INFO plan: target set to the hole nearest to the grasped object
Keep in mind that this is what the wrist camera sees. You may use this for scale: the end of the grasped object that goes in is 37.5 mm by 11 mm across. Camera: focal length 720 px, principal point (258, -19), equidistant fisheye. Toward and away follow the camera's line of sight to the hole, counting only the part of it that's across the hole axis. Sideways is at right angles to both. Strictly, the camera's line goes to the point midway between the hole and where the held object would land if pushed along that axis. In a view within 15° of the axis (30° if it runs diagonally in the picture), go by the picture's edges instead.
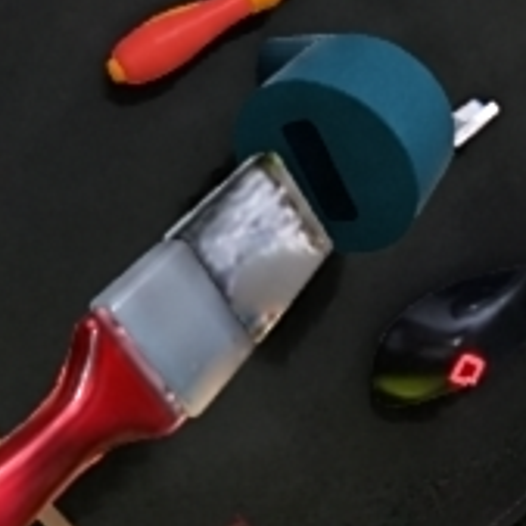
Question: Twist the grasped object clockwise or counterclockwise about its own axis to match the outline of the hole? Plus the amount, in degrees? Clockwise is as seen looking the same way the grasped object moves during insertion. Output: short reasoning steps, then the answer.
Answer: Across its leading end, its midline runs from (266, 151) to (325, 247)
Matched to the hole, that would run from (270, 149) to (320, 247)
So it's rolled about 6° counterclockwise
So: 6 degrees clockwise

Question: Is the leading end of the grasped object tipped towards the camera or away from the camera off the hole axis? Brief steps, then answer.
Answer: Leading end at (296, 200)
50 mm back along its center line: (199, 304)
If it were straight, that would be at (198, 306)
The difference has a component of 2.7 px towards the camera
At about 1.94 px/mm, that's 2.7 / 1.94 = 1.4 mm
Its rear end leans asin(1.4 / 50) = 2° that way, so its leading end points away from the camera
So: away

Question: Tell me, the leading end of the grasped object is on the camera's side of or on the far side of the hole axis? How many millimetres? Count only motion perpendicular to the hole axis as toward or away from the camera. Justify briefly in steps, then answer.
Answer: Leading end at (296, 200), hole at (320, 172)
Gap along the axis ≈ 25.0 mm
Pushed straight in, it lands at (334, 157)
Its miss has a component of 21.0 px towards the camera
Scale that way ≈ 2.16 px/mm
Offset = 21.0 / 2.16 = 9.7 mm
So: 9.7 mm to the camera's side
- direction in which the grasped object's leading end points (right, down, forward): [0.52, -0.32, 0.79]
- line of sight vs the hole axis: 46 degrees
